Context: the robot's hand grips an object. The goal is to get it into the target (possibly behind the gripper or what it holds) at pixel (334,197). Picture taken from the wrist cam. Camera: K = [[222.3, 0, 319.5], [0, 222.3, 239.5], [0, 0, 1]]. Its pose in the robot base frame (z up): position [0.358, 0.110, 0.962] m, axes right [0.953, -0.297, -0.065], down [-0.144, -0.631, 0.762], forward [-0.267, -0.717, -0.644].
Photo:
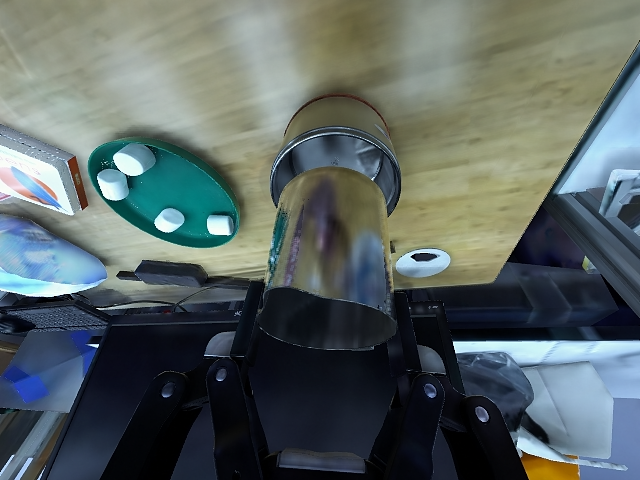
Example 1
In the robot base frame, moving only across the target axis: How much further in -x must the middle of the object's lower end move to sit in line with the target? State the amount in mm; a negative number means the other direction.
+1.7
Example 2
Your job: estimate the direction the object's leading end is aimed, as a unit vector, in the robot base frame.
[0.00, -0.01, -1.00]
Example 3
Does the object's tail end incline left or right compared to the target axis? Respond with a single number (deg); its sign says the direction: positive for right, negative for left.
0
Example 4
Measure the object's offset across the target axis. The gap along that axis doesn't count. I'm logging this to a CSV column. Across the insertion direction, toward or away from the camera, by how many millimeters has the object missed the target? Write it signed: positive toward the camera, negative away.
10.9
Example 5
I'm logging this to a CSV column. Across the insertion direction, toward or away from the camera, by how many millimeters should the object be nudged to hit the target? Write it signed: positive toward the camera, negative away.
-10.9
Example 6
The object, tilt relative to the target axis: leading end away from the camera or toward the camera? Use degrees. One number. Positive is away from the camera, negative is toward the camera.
+1
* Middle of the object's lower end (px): [331, 213]
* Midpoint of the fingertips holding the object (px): [327, 282]
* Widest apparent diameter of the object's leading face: 107 px
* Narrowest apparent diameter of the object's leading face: 81 px
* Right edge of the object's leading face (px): [385, 215]
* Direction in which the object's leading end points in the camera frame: [0.07, -0.75, 0.65]
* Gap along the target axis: 32.8 mm
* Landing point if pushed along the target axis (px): [332, 187]
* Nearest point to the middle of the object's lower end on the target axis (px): [333, 224]
